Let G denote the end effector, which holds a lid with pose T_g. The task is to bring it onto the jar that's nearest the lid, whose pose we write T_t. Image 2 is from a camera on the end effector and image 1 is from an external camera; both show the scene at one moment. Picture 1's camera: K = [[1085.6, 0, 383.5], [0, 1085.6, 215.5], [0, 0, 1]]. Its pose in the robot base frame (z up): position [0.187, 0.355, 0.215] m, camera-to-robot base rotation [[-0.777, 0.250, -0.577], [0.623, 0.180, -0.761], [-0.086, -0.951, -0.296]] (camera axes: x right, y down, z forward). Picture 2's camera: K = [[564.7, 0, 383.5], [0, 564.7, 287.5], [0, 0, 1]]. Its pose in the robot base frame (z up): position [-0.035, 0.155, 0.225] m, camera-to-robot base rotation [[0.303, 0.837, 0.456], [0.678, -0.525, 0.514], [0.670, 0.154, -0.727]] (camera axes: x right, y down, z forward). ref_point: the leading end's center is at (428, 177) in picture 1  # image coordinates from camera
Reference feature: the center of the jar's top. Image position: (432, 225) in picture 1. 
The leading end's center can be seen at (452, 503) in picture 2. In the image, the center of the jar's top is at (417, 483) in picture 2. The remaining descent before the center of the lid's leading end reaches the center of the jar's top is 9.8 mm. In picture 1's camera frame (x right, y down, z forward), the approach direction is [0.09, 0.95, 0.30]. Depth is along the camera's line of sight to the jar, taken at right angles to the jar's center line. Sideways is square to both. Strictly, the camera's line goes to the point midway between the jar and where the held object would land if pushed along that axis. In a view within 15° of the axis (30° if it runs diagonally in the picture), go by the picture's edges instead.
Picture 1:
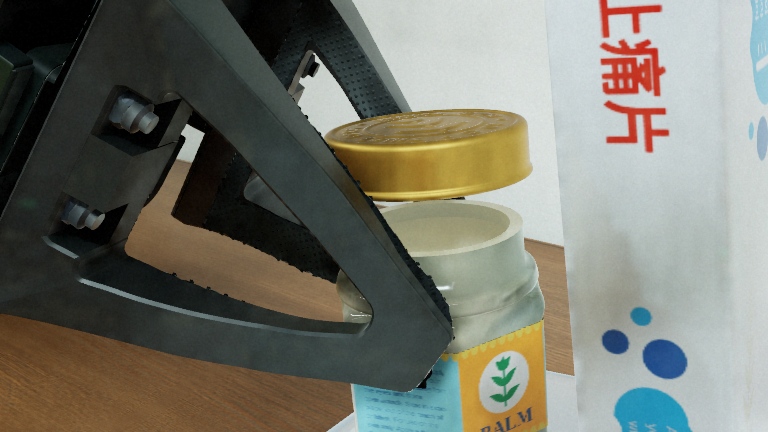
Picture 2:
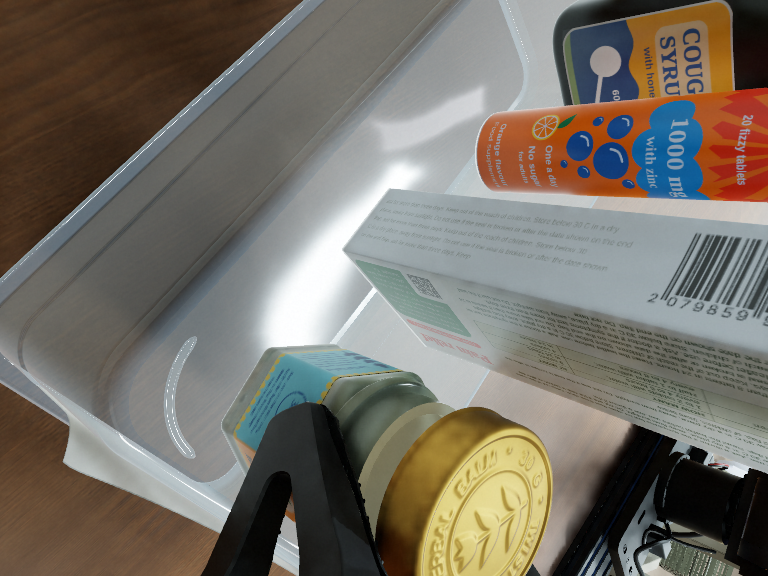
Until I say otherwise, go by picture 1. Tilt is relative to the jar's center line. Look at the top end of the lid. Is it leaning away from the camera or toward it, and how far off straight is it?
Away from the camera, 3 degrees
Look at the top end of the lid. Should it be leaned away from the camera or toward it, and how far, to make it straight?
Toward the camera, 3 degrees
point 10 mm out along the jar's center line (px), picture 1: (428, 176)
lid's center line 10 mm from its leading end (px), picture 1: (424, 127)
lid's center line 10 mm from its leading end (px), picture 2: (491, 527)
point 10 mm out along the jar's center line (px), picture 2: (453, 503)
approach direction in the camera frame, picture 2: [-0.67, -0.15, 0.73]
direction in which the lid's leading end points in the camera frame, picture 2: [-0.63, -0.15, 0.76]
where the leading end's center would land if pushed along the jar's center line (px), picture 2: (417, 483)
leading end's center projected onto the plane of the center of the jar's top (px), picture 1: (432, 226)
